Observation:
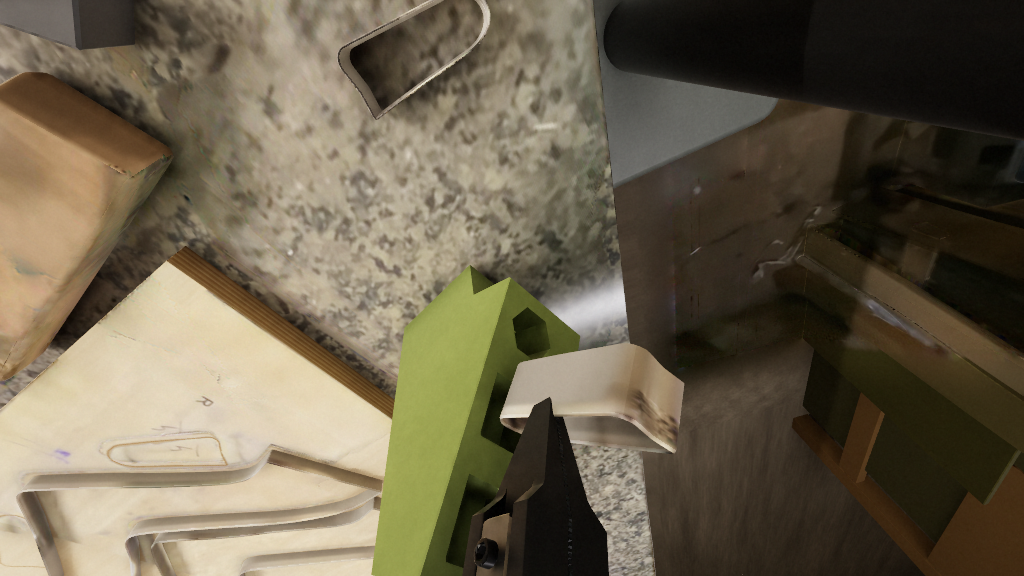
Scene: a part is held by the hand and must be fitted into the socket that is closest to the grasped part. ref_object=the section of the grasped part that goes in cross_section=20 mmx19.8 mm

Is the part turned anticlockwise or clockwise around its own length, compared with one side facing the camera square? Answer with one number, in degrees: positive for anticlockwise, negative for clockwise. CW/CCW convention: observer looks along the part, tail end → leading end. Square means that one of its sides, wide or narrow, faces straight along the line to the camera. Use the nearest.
-25.5

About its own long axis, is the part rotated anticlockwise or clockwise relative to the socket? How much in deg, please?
Anticlockwise, 0.7 degrees

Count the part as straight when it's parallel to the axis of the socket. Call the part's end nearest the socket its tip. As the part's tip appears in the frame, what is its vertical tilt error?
Tip tilted up

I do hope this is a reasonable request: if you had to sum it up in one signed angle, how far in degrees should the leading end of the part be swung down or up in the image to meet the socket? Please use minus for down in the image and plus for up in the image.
-6.9°

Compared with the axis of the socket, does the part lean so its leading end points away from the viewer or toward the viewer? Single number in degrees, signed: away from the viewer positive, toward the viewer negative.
5.5
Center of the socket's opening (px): [512, 416]
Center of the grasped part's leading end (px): [515, 400]
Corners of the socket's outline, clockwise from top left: [497, 371], [540, 401], [528, 462], [479, 435]
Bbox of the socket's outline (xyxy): [479, 371, 540, 462]
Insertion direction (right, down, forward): [-0.69, 0.32, 0.65]
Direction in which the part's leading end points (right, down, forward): [-0.64, 0.21, 0.74]
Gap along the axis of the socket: 2.8 mm
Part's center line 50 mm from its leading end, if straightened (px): [641, 374]
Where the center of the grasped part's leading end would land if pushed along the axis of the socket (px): [510, 401]
